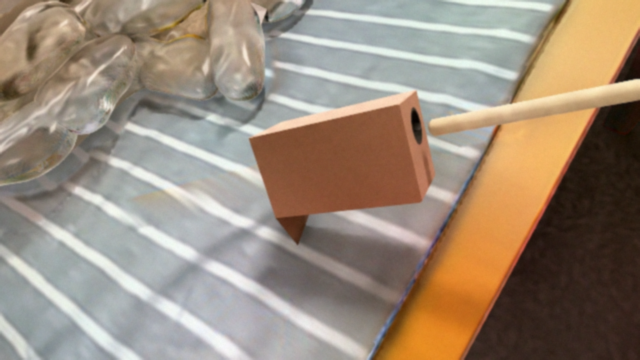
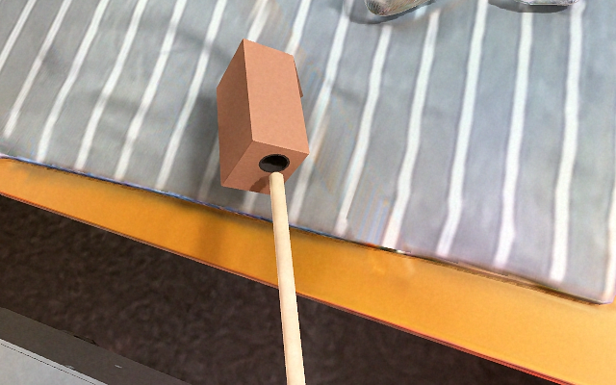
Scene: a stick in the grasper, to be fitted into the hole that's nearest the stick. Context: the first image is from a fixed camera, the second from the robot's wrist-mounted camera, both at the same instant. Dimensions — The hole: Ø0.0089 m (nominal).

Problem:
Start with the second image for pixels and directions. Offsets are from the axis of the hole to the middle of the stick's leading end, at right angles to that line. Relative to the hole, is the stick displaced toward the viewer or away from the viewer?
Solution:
Away from the viewer
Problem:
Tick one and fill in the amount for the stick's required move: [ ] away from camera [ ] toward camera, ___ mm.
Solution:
Toward camera, 2 mm
